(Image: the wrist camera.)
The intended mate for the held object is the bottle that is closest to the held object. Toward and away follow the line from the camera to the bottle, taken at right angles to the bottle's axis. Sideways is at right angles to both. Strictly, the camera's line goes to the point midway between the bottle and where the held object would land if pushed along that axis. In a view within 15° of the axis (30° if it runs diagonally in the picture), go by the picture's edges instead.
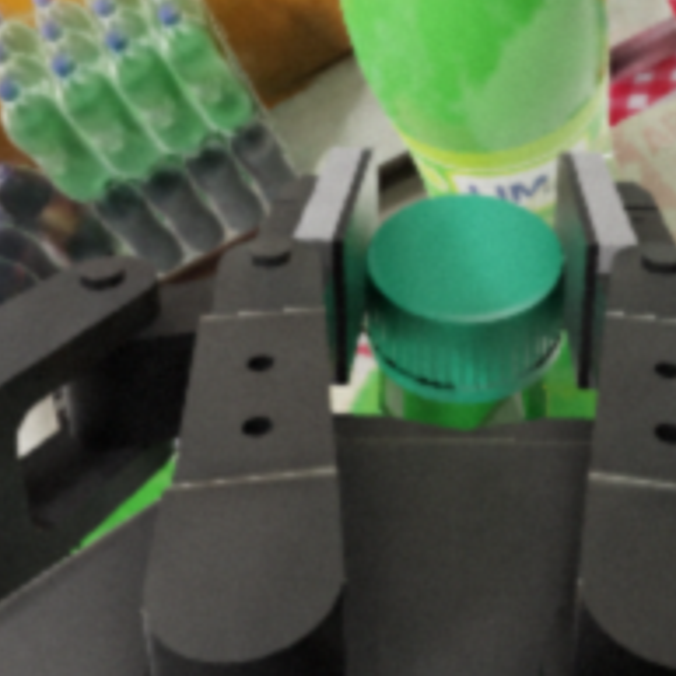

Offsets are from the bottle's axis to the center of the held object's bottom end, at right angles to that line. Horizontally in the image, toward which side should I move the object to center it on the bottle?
The left.

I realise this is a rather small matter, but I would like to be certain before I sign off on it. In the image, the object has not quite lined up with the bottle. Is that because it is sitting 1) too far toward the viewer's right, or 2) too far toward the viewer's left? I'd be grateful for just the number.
1

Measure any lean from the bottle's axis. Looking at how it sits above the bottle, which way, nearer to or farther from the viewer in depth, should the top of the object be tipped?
Toward the viewer

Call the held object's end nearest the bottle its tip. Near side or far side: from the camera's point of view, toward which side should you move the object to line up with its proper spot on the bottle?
Far side

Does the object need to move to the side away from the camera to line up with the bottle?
Yes

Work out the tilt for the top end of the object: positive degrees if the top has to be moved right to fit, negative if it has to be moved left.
-18°

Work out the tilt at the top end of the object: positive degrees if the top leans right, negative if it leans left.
+18°
